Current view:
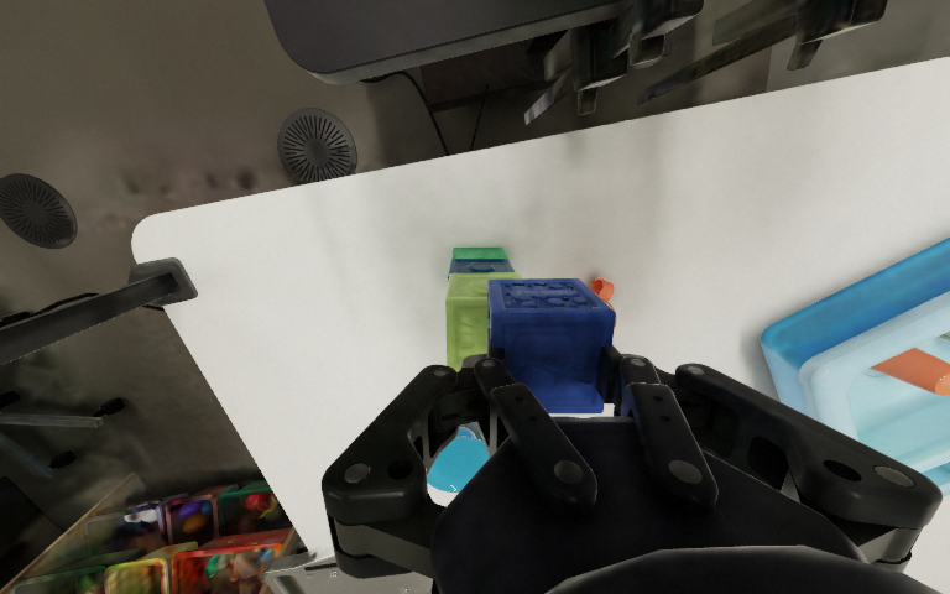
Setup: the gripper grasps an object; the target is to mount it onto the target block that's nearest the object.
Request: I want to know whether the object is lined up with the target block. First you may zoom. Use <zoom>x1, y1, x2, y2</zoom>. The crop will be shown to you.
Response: <zoom>380, 190, 690, 500</zoom>
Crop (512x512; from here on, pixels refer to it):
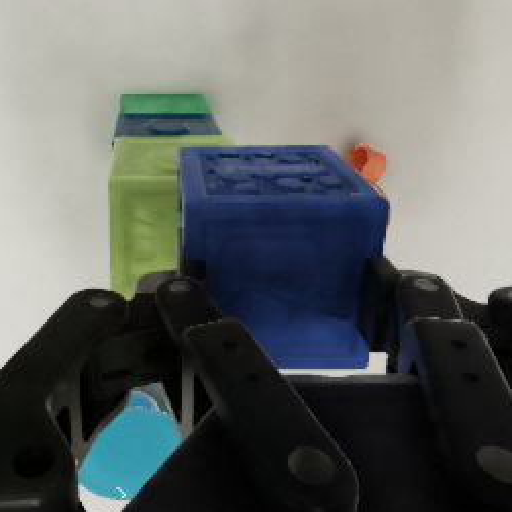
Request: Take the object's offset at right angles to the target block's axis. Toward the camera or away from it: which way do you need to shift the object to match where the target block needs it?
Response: Away
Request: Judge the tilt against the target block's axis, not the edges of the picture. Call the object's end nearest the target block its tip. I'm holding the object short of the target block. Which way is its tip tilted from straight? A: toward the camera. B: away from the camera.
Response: B
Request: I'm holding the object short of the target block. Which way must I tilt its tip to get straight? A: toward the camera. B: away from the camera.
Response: A
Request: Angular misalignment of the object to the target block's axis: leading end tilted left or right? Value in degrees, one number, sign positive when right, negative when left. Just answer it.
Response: 2
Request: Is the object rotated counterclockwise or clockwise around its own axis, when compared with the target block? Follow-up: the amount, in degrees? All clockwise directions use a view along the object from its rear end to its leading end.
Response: 1° counterclockwise
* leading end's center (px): (250,213)
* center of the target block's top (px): (179,242)
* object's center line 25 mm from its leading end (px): (262,244)
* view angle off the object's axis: 25°
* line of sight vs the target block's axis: 29°
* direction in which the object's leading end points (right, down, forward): [0.02, -0.33, 0.94]
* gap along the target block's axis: 3.4 mm
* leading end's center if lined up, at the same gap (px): (180,247)
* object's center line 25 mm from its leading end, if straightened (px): (265,246)
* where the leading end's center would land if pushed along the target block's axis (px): (249,210)
